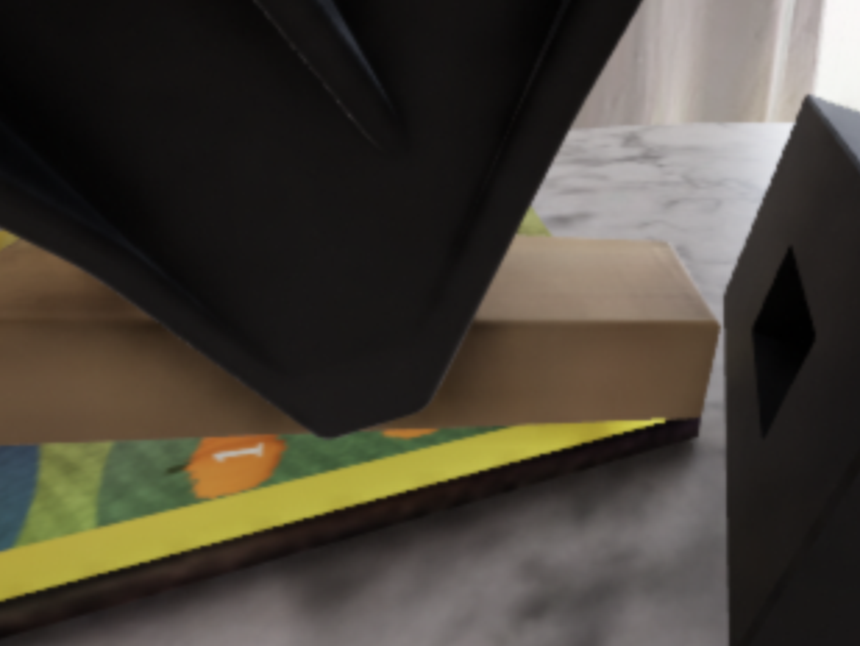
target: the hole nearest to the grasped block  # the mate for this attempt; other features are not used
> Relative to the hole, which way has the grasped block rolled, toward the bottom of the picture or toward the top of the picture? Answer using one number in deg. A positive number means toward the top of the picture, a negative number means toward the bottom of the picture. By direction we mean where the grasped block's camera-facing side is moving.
+2
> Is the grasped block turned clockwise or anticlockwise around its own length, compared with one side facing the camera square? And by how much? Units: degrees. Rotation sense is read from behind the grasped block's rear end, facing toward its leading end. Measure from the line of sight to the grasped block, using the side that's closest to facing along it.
31° clockwise
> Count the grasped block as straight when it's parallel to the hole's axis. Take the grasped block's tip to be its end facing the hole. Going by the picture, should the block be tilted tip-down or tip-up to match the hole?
tip-down
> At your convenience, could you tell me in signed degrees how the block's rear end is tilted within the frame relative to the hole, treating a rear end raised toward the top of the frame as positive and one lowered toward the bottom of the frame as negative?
-16°
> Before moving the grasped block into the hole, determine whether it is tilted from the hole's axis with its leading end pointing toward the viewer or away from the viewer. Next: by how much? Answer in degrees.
13° away
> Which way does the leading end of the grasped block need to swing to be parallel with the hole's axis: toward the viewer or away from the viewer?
toward
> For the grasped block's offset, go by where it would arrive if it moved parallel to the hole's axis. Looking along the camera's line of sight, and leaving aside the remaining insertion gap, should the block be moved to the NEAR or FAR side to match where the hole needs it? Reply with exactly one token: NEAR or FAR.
NEAR
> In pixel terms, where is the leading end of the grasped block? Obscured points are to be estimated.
(685, 322)
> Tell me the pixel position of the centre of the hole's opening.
(777, 332)
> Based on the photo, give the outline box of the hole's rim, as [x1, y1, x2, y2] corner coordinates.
[751, 242, 816, 443]
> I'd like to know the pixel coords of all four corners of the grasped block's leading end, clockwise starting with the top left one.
(671, 239), (724, 324), (703, 420), (657, 320)
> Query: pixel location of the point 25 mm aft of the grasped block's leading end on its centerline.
(497, 321)
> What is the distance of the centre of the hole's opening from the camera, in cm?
8.1 cm
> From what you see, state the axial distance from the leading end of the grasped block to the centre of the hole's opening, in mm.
11.1
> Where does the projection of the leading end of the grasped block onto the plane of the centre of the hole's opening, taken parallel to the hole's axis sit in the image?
(762, 346)
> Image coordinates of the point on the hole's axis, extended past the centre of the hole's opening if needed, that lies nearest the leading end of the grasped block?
(696, 306)
